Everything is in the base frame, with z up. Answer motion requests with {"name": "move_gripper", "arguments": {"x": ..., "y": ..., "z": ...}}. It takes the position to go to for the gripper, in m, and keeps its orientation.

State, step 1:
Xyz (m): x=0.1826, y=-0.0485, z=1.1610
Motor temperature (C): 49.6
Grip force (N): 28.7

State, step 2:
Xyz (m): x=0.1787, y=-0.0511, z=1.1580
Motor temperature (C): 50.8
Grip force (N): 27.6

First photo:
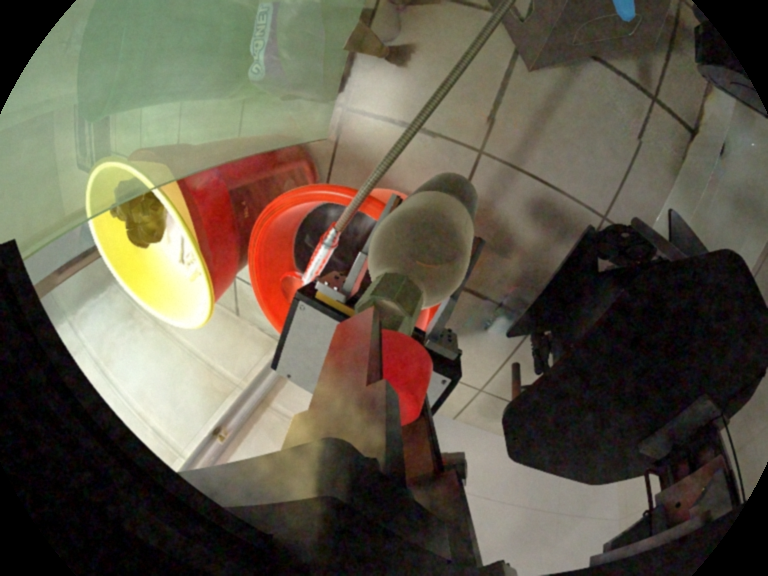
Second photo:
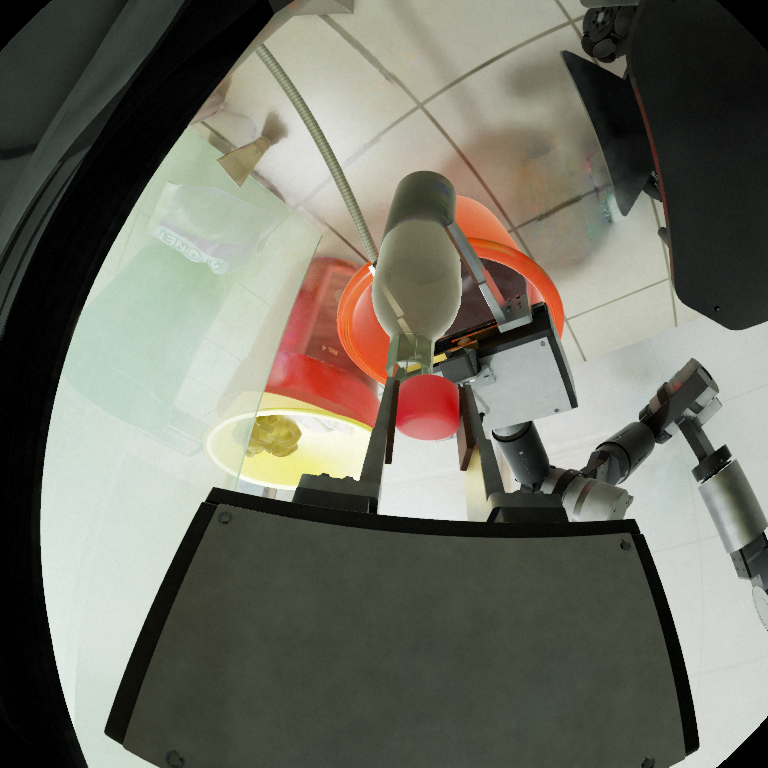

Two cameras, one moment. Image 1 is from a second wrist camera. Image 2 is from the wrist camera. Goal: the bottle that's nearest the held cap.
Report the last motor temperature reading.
50.8 C
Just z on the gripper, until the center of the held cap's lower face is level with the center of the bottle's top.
{"name": "move_gripper", "arguments": {"x": 0.1787, "y": -0.0511, "z": 1.1468}}
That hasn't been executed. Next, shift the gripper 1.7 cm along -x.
{"name": "move_gripper", "arguments": {"x": 0.1617, "y": -0.0511, "z": 1.1580}}
